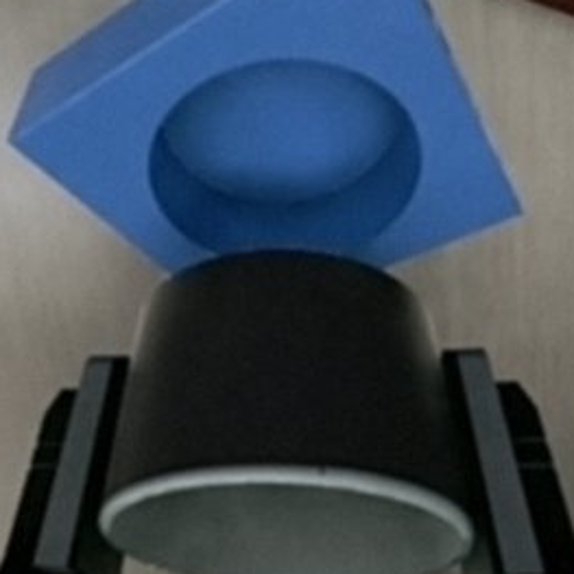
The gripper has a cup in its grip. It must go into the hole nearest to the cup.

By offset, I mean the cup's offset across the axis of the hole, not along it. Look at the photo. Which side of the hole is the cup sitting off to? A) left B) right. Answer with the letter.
A
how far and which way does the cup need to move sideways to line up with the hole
1.9 mm right
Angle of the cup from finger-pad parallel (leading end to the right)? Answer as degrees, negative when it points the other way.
1
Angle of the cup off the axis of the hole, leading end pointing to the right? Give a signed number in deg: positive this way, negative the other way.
3
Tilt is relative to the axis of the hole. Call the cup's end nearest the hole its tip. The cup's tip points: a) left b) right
b
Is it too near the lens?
No
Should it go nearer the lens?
Yes
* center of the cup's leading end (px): [284, 332]
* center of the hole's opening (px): [284, 179]
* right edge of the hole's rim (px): [421, 170]
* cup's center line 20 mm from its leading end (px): [282, 426]
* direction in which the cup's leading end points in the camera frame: [0.05, -0.76, 0.65]
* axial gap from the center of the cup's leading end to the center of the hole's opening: 35.4 mm
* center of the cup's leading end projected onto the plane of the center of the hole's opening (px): [278, 208]
